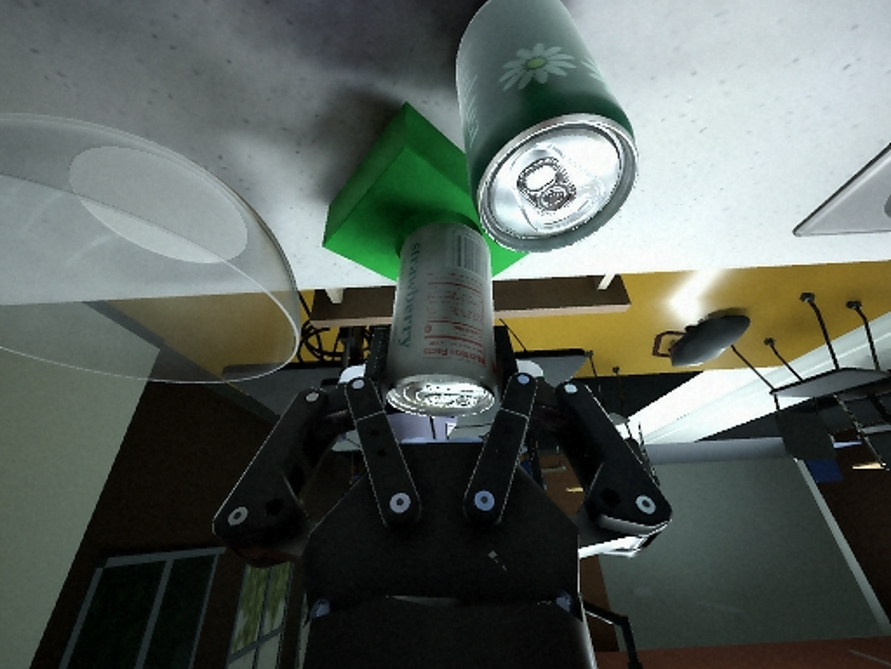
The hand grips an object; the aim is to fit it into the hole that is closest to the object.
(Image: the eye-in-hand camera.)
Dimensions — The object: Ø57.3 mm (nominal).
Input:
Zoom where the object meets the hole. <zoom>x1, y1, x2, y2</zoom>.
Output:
<zoom>310, 130, 610, 430</zoom>
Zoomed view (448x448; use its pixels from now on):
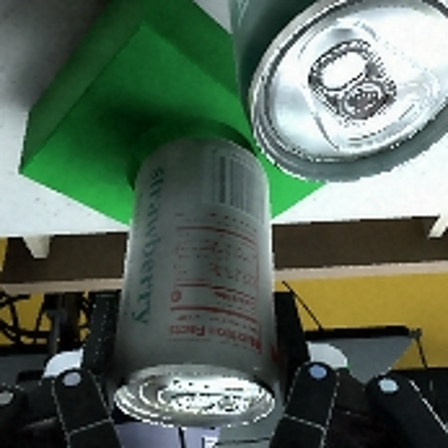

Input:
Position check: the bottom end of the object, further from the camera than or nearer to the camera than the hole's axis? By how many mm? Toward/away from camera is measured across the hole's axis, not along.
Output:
0.6 mm nearer

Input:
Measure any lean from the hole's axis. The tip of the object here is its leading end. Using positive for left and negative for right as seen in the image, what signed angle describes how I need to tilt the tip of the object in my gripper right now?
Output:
4°

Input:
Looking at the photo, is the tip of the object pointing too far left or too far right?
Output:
It's pointing too far right.

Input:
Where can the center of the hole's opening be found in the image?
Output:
[191, 171]

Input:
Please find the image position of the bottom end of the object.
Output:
[202, 175]

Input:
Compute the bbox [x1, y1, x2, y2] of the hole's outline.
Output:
[125, 117, 256, 214]

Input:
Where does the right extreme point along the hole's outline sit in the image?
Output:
[257, 167]

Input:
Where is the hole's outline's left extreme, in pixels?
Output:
[125, 175]

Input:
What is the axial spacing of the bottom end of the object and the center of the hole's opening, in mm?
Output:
3.6

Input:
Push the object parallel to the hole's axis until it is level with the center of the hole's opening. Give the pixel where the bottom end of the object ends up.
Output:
[202, 169]
